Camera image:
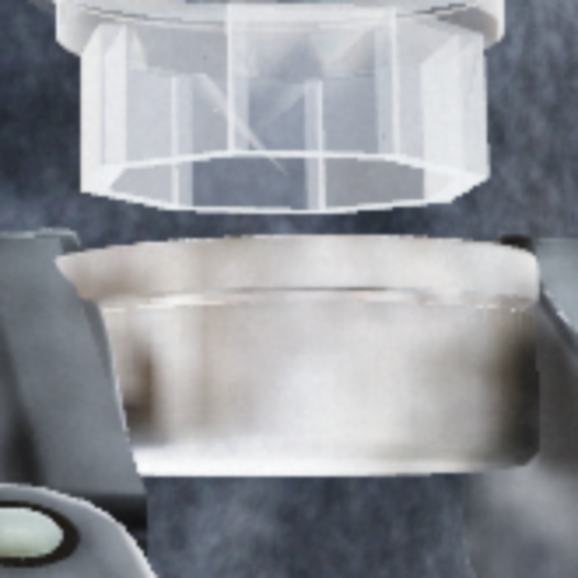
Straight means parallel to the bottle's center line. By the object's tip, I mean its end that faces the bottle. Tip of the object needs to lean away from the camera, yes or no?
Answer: Yes
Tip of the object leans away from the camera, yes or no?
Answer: No
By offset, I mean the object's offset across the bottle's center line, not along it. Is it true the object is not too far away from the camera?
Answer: No
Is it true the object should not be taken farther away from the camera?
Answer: Yes
